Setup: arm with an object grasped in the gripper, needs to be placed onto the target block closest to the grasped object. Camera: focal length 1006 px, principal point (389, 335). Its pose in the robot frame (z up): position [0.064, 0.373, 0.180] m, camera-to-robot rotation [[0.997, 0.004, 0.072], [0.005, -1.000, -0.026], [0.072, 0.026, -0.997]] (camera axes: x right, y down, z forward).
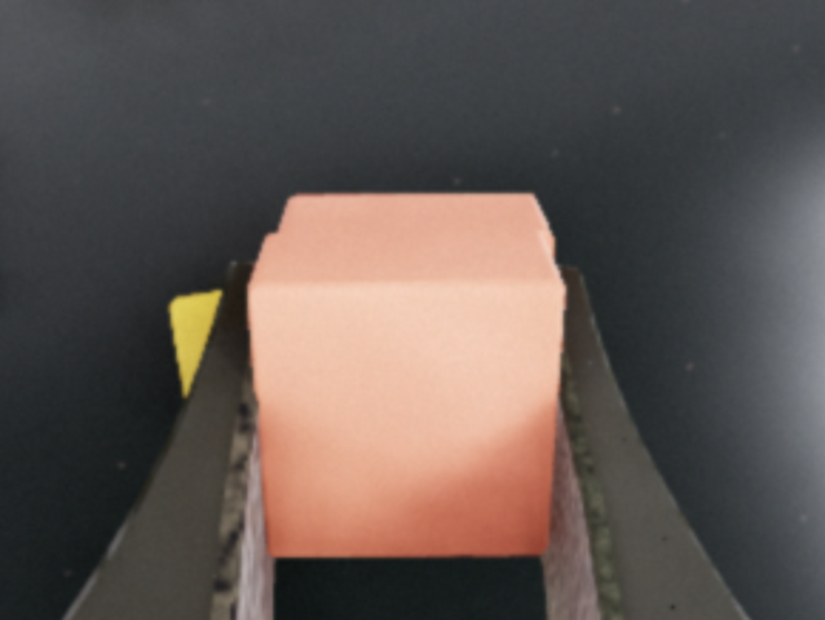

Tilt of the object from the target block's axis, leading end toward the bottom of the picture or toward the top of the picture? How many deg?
23° up

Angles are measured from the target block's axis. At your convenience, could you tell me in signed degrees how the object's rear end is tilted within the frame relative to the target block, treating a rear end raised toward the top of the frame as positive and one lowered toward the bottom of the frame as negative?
-23°

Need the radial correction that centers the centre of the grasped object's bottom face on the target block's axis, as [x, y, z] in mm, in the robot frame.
[-14.8, -12.0, 0.0]

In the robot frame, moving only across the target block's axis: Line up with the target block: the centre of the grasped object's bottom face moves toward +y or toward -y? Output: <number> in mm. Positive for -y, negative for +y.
12.0

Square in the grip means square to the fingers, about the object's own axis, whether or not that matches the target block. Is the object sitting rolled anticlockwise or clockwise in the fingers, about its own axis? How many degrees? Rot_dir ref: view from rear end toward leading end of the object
1° anticlockwise

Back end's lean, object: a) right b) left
b

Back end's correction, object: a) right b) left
a

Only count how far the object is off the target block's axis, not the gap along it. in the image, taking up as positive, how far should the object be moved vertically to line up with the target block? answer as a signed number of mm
-11.9 mm

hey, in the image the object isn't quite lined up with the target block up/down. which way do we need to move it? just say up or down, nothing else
down

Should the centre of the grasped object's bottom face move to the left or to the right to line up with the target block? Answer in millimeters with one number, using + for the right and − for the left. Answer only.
-14.8

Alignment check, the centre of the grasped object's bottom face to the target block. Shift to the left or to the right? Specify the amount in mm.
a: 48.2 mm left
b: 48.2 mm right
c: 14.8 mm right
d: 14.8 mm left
d

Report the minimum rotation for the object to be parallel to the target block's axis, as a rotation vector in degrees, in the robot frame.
[-23, 4, 0]

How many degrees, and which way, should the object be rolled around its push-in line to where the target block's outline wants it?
8° counterclockwise.

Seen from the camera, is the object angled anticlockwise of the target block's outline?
No
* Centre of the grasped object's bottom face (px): (411, 313)
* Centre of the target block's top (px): (306, 393)
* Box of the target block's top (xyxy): [165, 259, 443, 529]
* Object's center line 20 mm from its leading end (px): (415, 378)
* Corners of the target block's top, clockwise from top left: (165, 298), (406, 259), (443, 487), (205, 529)
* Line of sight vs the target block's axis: 5°
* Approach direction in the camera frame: [-0.07, -0.03, 1.00]
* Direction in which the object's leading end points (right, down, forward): [0.00, -0.41, 0.91]

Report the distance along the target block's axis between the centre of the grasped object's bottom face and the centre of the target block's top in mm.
Can't tell exactly from nearly end-on: probably 4 to 20 mm. A look from the side would help.
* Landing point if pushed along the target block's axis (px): (406, 313)
